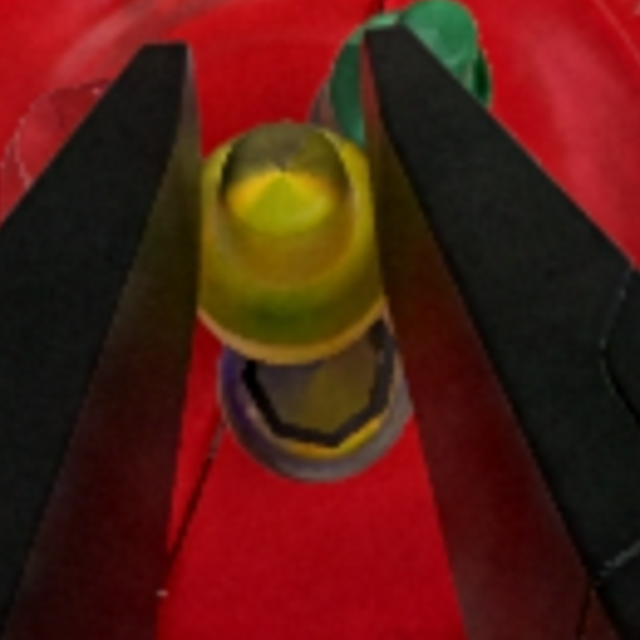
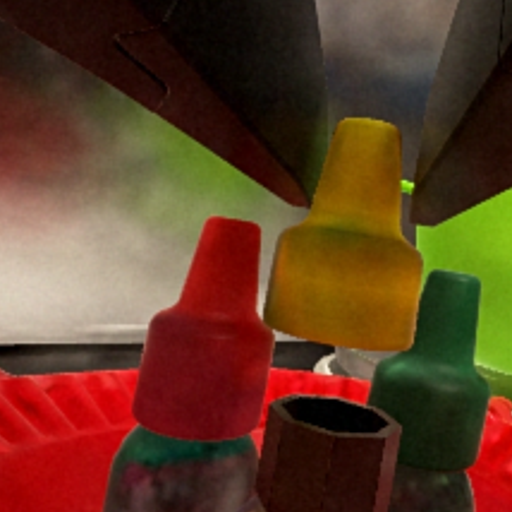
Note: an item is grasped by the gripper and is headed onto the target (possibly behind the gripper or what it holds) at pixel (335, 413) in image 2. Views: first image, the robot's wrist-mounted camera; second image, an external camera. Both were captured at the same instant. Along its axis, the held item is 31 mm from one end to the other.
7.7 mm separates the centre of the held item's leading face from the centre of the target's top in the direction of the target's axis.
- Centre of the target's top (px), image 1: (321, 360)
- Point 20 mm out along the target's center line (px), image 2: (362, 254)
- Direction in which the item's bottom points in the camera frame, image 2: [-0.16, 0.99, -0.04]
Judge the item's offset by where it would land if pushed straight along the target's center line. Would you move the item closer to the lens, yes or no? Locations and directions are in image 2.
Yes
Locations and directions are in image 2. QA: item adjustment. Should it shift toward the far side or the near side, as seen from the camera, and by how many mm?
Near side, 9.8 mm
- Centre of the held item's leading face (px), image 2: (335, 337)
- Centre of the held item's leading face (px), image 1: (291, 256)
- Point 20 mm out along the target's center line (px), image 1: (325, 344)
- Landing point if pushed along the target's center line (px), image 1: (292, 267)
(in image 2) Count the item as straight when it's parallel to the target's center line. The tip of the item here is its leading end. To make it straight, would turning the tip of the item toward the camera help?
No
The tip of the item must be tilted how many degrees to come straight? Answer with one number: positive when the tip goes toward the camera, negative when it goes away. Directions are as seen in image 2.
-2°
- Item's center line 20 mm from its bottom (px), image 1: (287, 210)
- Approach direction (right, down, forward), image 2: [-0.17, 0.99, 0.00]
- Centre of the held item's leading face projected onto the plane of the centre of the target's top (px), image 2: (326, 391)
